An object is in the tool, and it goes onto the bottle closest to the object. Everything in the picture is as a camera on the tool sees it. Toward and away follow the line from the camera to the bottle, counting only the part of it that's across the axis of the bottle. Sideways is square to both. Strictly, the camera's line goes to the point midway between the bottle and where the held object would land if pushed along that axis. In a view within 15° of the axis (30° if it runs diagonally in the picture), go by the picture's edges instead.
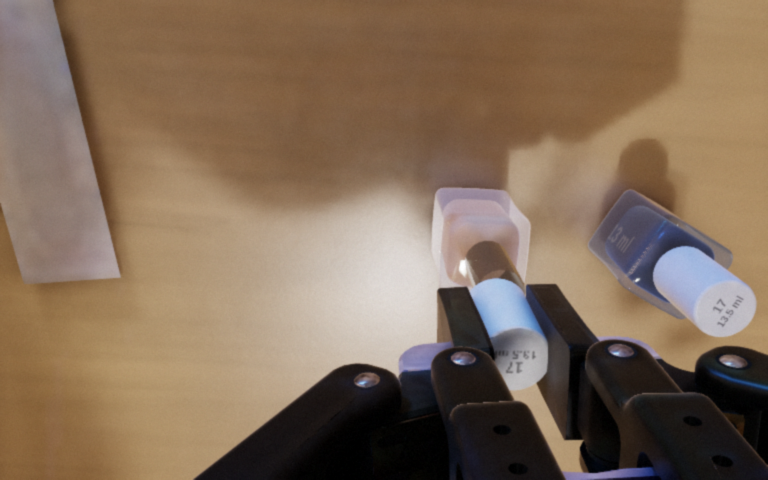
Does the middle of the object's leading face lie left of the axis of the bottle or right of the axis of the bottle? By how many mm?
3.0 mm left
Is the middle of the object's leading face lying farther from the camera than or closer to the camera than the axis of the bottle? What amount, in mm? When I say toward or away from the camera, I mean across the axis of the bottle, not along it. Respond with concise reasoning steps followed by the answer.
Leading end at (494, 308), bottle at (500, 292)
Gap along the axis ≈ 1.3 mm
Pushed straight on, it lands at (494, 306)
Its miss has a component of 10.0 px farther from the camera
Scale that way ≈ 3.47 px/mm
Offset = 10.0 / 3.47 = 2.9 mm
=> 2.9 mm farther
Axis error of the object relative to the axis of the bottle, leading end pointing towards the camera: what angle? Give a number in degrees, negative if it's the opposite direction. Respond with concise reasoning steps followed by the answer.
Leading end at (494, 308)
20 mm back along its center line: (509, 343)
If it were straight, that would be at (508, 342)
The difference has a component of 1.7 px farther from the camera
At about 3.83 px/mm, that's 1.7 / 3.83 = 0.4 mm
Its back end leans asin(0.4 / 20) = 1° that way, so its leading end points closer to the camera
=> 1
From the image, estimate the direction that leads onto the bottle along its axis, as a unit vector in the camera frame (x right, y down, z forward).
[0.00, -0.30, 0.95]
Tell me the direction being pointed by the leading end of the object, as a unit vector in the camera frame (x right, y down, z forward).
[-0.01, -0.32, 0.95]
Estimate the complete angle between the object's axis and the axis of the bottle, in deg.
1
